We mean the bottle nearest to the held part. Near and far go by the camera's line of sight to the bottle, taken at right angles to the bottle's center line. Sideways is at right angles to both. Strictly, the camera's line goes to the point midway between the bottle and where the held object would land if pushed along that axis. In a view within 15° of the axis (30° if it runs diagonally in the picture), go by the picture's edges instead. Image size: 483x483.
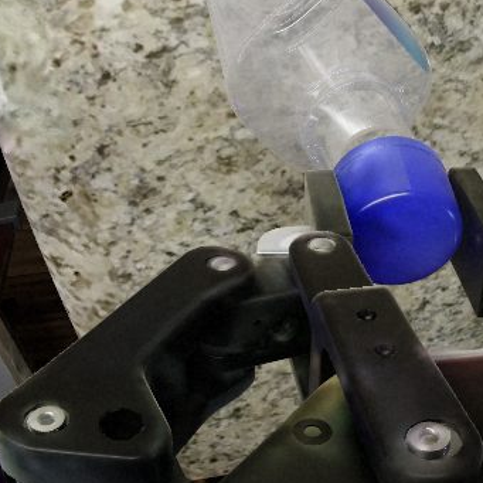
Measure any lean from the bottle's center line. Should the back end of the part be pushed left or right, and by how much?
Right, 9°
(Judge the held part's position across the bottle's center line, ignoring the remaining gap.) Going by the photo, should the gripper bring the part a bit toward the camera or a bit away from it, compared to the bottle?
A bit away from the camera, 1.7 mm.
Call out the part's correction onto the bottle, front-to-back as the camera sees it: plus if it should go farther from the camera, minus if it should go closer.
+1.7 mm
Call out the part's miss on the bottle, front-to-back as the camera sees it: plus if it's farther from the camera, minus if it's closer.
-1.7 mm
